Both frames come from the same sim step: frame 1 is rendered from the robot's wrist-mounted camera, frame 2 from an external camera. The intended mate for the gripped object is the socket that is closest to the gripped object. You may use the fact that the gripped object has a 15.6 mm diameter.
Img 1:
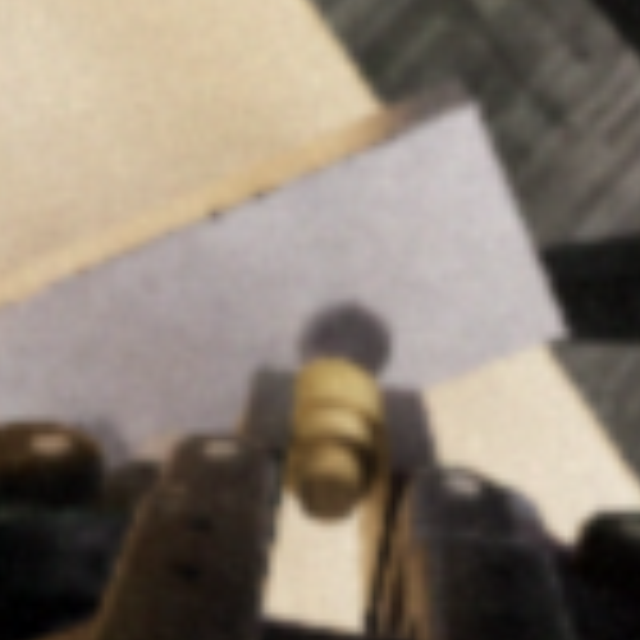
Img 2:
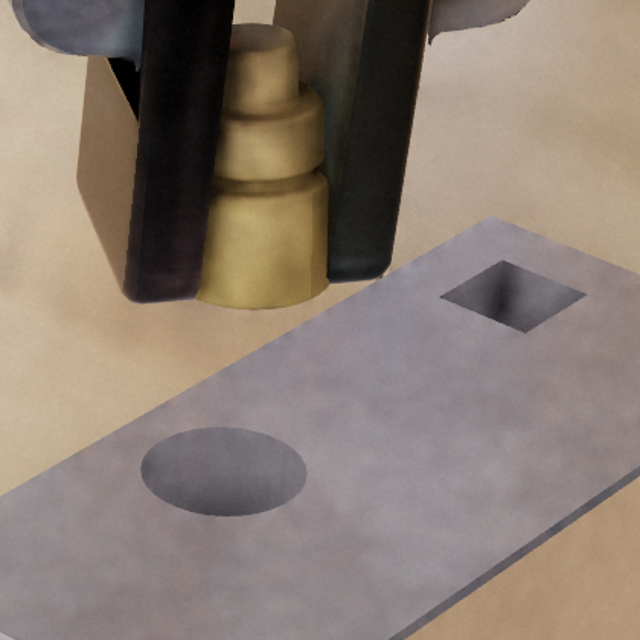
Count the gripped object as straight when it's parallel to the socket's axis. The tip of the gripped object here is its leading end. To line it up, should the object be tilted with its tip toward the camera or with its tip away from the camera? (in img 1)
Tilt it 4.8° with its tip away from the camera.
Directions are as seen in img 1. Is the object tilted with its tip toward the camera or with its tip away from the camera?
It's tilted 4.8° with its tip toward the camera.
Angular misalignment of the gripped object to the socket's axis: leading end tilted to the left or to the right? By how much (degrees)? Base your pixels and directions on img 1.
right, 1.3 degrees
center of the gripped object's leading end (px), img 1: (330, 403)
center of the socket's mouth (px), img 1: (344, 347)
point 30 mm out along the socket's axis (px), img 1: (348, 430)
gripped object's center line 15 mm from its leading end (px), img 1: (329, 459)
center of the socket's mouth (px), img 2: (223, 470)
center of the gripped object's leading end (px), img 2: (251, 278)
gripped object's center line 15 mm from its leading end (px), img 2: (253, 130)
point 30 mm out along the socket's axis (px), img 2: (232, 194)
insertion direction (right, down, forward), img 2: [-0.06, 0.88, 0.47]
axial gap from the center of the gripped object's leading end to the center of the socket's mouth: 20.4 mm
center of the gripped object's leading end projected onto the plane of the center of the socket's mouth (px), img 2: (245, 463)
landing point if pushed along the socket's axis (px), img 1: (329, 349)
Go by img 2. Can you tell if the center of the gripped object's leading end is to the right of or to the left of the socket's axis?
right
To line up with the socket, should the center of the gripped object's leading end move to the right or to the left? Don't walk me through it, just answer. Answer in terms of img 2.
left
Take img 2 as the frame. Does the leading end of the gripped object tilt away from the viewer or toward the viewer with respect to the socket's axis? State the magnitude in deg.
toward, 4.8 degrees
